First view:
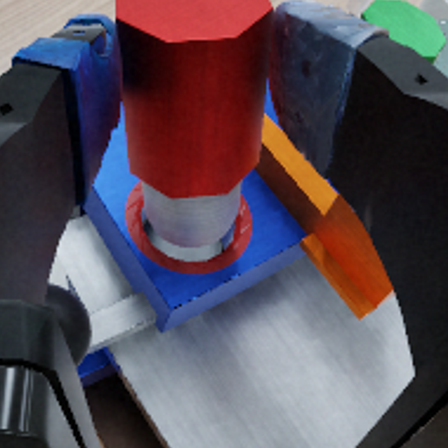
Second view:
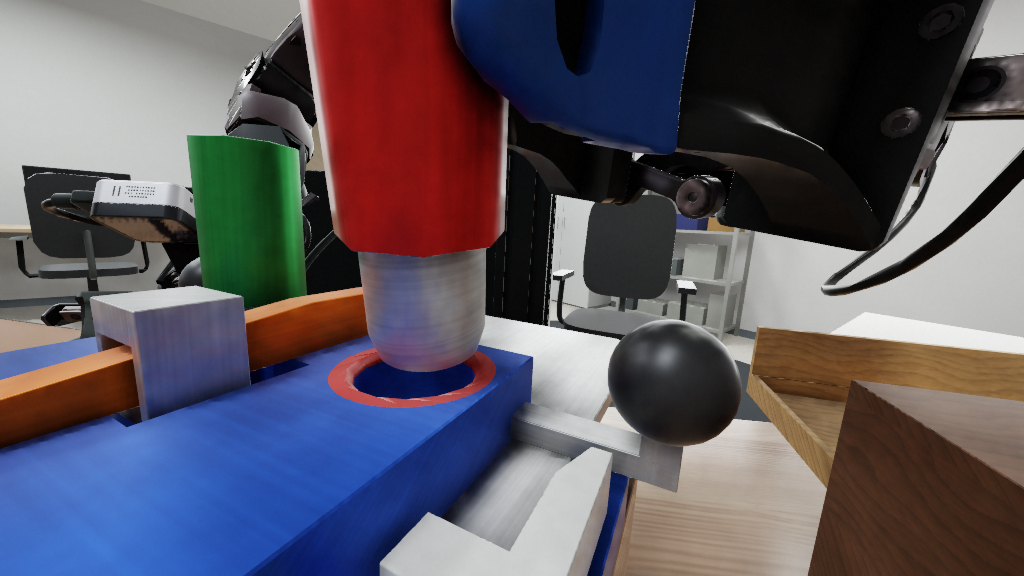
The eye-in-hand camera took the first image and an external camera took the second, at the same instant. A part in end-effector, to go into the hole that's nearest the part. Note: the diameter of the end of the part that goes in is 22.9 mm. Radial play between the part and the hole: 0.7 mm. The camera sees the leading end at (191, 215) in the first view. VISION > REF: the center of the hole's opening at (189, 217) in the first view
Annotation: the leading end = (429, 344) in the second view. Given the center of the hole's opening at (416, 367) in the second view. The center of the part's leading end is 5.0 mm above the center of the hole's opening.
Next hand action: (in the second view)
Tilt the part's tail end 3.2° right and 11.8° farther from the camera, pivoting on its leading end. Move the part 2.6 mm left. Then guide it straight in.
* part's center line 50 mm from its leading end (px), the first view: (191, 54)
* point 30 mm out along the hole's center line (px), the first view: (214, 146)
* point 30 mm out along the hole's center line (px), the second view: (416, 221)
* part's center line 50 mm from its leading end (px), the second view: (414, 66)
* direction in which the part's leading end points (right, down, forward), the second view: [-0.04, 0.92, 0.38]
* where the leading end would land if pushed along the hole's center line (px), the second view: (429, 366)
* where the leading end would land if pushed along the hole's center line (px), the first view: (187, 225)
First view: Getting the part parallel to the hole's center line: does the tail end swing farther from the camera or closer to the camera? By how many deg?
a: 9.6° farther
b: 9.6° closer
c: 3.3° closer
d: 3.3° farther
c
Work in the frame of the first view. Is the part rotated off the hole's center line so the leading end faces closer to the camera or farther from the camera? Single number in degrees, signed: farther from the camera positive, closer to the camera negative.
-3.3
